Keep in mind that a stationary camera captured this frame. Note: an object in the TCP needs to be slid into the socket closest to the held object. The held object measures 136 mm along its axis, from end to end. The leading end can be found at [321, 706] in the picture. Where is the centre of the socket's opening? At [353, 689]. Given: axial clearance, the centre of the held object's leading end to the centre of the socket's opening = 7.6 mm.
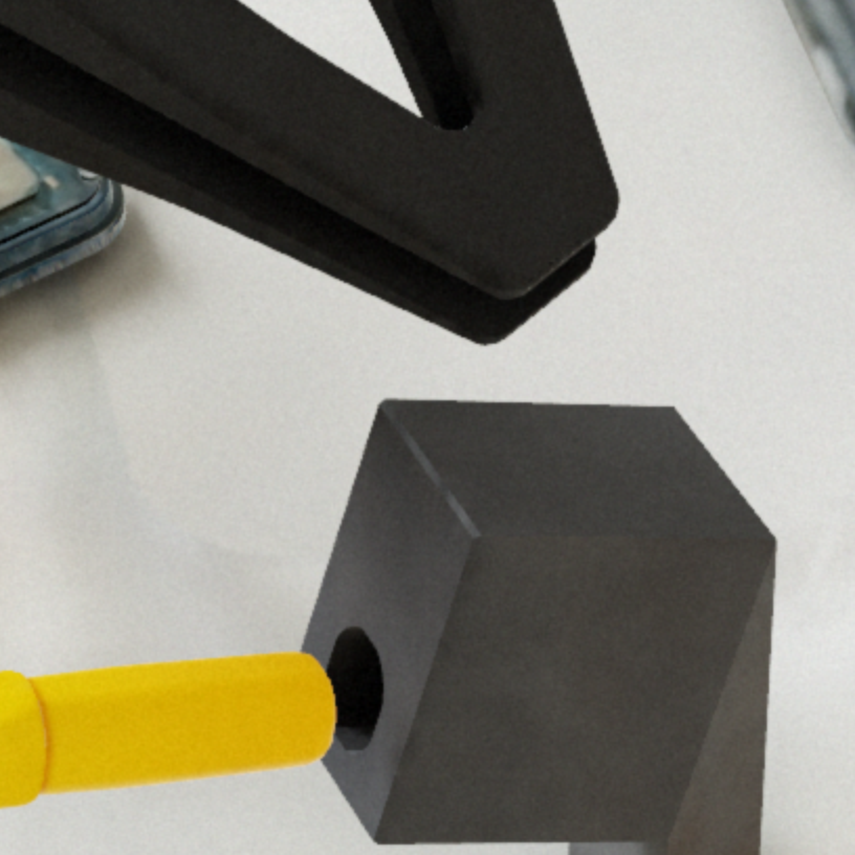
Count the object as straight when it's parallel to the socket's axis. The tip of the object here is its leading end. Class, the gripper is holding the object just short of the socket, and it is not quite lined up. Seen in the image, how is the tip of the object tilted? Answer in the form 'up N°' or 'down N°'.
up 6°

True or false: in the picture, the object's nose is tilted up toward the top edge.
True

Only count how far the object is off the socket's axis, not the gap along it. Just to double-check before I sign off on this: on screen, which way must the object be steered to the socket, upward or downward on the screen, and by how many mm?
Upward, 1.6 mm

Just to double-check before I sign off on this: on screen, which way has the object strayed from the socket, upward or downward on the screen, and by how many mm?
Downward, 1.6 mm

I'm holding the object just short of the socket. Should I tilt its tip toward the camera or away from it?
Away from the camera.

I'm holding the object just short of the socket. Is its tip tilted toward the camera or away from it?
Toward the camera.

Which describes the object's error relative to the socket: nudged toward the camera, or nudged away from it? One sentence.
It's nudged toward the camera.
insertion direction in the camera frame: [0.89, 0.00, 0.46]
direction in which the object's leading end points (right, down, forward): [0.92, -0.10, 0.37]
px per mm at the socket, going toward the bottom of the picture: 10.1
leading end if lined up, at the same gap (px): [285, 689]
